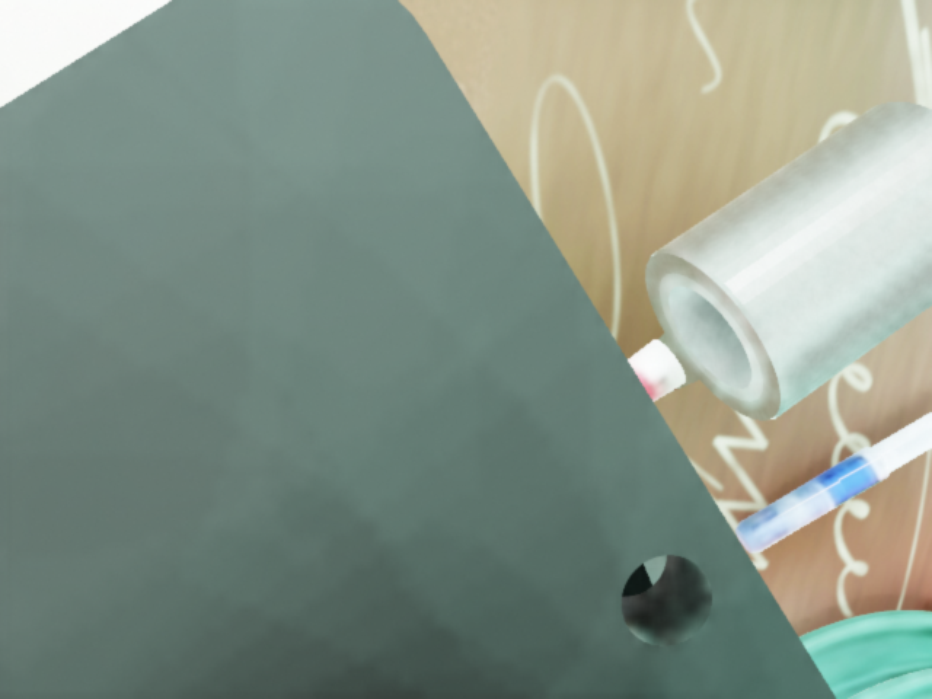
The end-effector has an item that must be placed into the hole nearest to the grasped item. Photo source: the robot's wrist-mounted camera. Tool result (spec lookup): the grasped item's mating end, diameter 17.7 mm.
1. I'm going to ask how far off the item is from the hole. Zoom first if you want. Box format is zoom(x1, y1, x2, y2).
zoom(630, 280, 810, 460)
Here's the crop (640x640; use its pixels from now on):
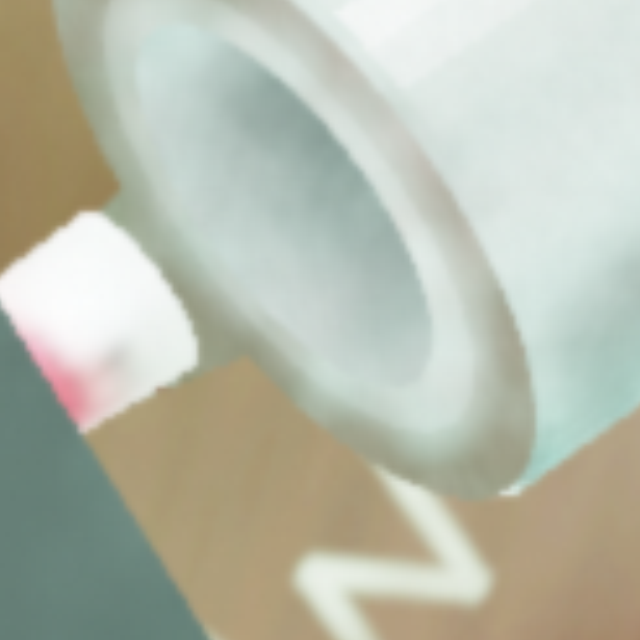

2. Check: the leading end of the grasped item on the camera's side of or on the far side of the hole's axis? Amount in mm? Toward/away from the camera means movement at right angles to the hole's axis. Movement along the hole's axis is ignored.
4.3 mm to the far side

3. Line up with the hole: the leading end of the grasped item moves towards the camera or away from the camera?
Towards

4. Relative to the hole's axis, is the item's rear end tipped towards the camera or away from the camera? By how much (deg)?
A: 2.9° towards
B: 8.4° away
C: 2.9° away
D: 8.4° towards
C

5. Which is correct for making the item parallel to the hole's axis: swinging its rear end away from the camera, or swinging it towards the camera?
Towards

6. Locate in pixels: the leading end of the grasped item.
[137, 290]

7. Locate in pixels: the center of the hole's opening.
[279, 206]

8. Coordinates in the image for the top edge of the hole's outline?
[148, 32]

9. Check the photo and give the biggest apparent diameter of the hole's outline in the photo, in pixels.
440

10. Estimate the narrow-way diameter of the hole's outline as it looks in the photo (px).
166

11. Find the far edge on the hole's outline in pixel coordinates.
[214, 250]

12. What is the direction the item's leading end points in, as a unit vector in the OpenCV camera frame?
[0.83, -0.55, 0.11]

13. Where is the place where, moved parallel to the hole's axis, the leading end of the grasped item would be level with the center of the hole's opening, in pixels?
[242, 218]
